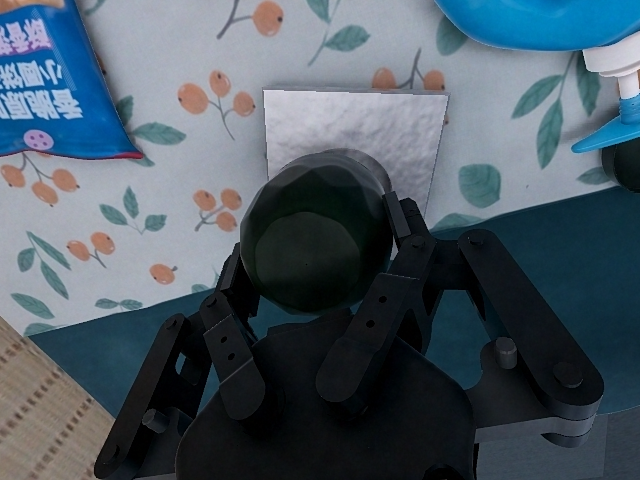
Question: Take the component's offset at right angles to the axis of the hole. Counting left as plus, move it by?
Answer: -11 mm

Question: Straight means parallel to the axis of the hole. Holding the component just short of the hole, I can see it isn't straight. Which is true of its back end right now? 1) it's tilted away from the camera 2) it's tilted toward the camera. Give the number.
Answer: 2

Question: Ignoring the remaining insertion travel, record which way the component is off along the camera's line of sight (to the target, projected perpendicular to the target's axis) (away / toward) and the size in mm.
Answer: Toward, 11 mm

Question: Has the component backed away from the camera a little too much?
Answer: No

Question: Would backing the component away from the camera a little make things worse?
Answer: No

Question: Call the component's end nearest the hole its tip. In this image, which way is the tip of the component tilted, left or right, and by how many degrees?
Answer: Right, 4 degrees
